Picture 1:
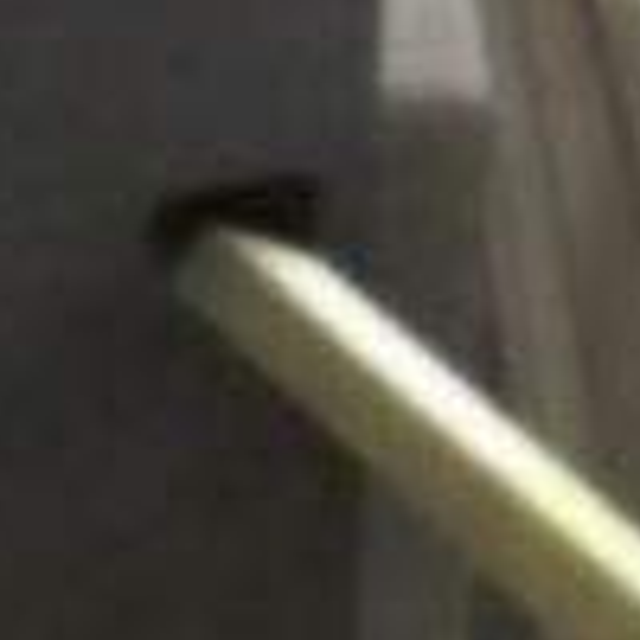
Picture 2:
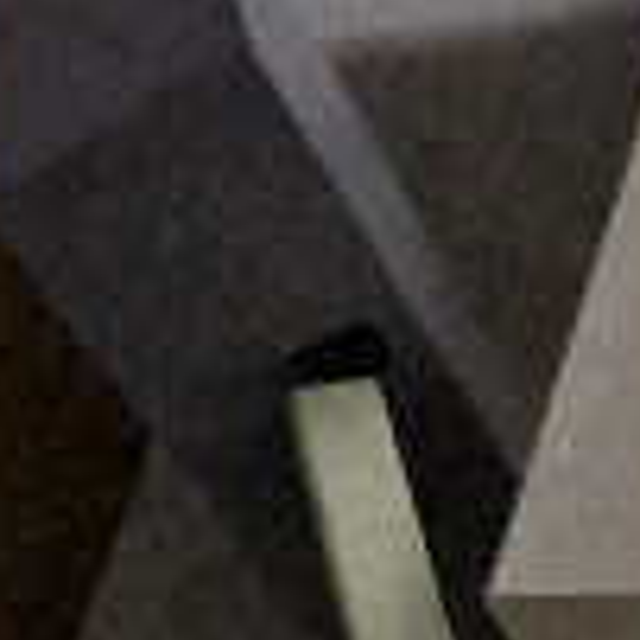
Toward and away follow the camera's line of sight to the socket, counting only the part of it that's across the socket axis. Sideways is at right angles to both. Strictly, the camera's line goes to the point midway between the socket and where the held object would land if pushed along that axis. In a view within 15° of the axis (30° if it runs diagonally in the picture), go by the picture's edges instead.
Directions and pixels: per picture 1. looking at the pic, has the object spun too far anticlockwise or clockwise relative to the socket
clockwise
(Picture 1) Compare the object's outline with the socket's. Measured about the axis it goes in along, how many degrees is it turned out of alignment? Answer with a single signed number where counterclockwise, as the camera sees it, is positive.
-27.3 degrees
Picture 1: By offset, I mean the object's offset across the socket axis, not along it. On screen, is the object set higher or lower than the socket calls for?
lower
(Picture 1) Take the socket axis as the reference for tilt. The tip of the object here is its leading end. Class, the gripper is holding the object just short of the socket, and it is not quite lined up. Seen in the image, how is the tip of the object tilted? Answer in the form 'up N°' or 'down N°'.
up 5.1°
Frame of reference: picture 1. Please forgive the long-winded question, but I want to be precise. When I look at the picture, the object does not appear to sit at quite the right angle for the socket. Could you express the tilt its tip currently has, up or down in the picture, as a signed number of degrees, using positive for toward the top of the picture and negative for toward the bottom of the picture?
+5.1°
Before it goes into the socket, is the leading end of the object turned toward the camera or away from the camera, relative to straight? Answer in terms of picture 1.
toward
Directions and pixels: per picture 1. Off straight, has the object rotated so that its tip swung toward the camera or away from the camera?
Toward the camera
